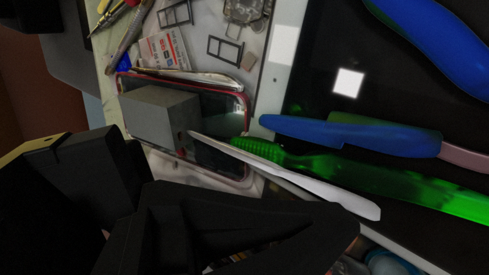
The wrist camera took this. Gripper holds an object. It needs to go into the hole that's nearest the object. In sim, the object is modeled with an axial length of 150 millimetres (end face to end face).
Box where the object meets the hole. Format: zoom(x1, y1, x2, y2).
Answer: zoom(140, 90, 240, 190)
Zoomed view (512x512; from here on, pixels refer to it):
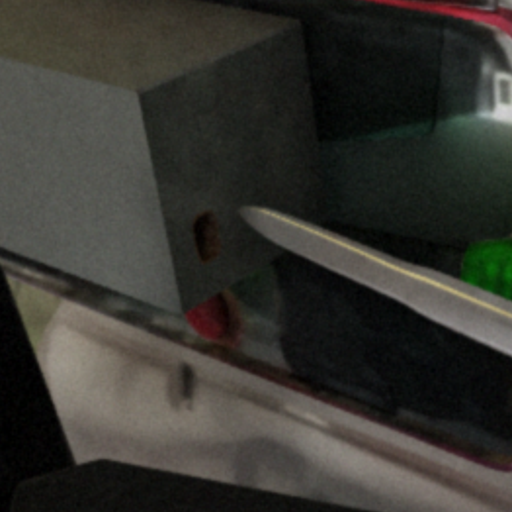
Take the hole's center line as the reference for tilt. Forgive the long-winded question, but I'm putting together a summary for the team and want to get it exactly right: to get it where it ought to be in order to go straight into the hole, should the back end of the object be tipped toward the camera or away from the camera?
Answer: Away
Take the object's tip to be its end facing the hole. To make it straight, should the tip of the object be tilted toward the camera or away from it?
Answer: The tip should be tilted 18° toward the camera.
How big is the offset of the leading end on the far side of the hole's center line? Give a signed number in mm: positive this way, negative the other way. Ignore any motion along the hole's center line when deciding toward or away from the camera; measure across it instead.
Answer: 4
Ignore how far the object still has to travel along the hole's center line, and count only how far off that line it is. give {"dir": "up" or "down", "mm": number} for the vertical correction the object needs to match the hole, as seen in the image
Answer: {"dir": "down", "mm": 5}
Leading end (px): (239, 211)
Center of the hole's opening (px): (206, 236)
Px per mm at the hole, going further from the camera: 4.7
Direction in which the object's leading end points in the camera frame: [-0.62, -0.21, 0.75]
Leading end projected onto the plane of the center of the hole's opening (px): (235, 209)
